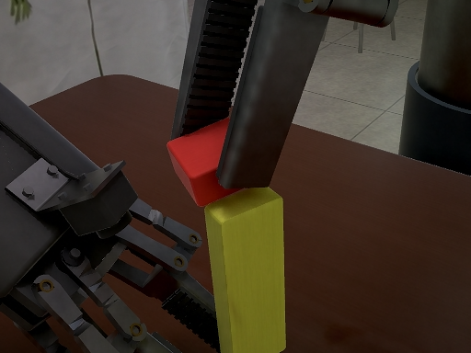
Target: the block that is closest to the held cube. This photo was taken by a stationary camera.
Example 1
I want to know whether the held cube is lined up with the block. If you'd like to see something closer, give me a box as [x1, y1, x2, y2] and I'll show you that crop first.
[110, 60, 320, 270]
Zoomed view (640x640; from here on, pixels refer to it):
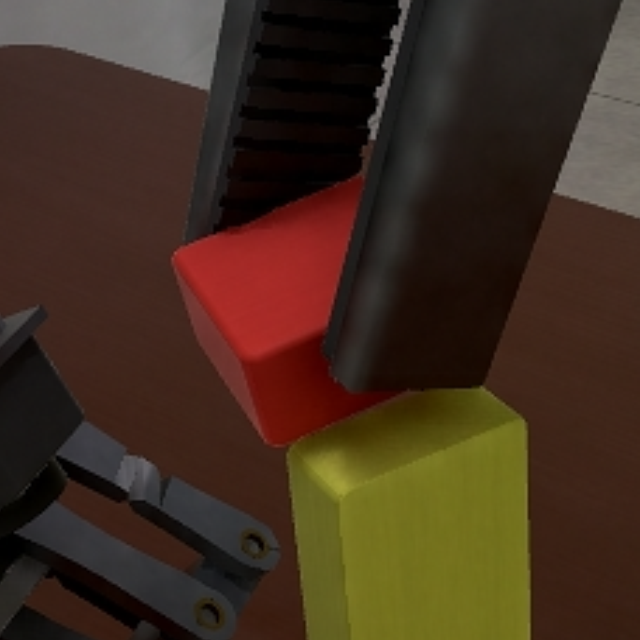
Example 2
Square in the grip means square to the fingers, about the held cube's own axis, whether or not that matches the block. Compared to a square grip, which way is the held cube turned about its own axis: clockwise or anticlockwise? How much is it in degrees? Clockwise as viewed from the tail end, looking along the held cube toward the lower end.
clockwise, 7°
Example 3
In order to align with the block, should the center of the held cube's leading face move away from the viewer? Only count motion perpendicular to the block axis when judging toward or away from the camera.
no
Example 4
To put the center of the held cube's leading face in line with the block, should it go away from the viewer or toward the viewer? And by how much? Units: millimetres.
toward, 15 mm
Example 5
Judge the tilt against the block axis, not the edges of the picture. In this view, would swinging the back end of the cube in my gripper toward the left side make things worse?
Yes
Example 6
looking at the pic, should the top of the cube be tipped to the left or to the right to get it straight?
right
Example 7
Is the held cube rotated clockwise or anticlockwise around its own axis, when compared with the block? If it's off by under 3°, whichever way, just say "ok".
clockwise
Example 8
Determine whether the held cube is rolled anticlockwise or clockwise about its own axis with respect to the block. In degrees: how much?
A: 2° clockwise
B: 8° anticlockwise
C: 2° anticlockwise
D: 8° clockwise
D
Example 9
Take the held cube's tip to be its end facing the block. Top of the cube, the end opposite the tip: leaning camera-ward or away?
Camera-ward
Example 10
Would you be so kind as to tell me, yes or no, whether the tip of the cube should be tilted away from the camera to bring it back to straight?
No
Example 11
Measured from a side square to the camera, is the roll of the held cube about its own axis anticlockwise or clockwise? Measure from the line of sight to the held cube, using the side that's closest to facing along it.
anticlockwise
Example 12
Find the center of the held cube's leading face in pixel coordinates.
(332, 350)
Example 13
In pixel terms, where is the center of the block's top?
(406, 427)
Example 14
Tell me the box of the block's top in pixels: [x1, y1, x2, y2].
[284, 368, 528, 493]
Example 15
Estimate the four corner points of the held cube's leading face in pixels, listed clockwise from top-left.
(194, 338), (386, 257), (481, 363), (272, 456)
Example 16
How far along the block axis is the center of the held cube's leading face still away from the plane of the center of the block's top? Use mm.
3 mm
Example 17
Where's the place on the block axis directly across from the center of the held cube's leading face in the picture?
(405, 408)
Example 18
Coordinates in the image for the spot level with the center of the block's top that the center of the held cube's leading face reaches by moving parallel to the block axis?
(334, 369)
